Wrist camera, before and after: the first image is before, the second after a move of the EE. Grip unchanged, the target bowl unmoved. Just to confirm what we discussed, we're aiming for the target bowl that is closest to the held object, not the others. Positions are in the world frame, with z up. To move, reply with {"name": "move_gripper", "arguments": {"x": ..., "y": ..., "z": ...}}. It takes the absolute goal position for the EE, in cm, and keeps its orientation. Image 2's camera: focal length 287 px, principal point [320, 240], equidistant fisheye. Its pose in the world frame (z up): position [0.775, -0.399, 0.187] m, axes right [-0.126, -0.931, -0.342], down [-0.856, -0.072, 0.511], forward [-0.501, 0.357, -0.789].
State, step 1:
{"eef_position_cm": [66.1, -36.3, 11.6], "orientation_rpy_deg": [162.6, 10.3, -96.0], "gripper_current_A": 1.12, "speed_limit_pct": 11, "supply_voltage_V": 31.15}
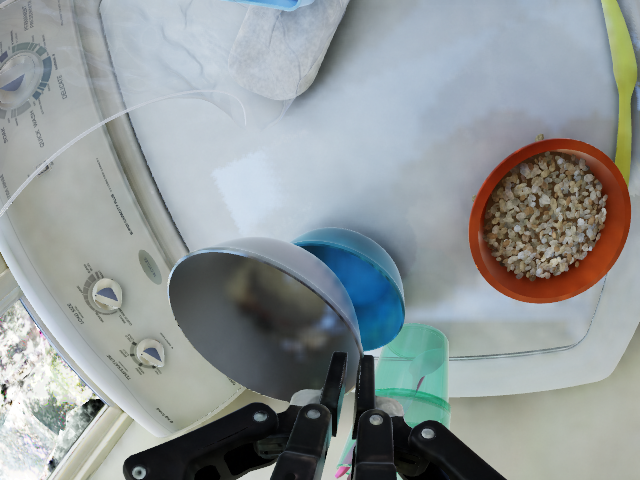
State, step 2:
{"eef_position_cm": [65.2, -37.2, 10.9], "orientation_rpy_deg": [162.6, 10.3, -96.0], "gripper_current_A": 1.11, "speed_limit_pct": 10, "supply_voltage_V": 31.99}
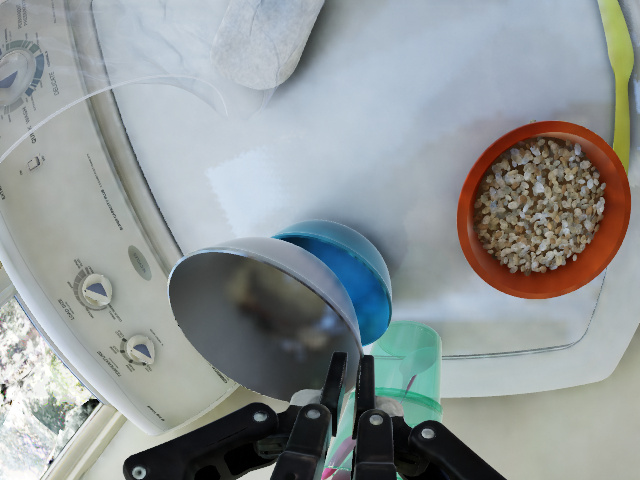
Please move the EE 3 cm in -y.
{"name": "move_gripper", "arguments": {"x": 65.2, "y": -40.2, "z": 10.9}}
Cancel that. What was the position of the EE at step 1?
[66.1, -36.3, 11.6]
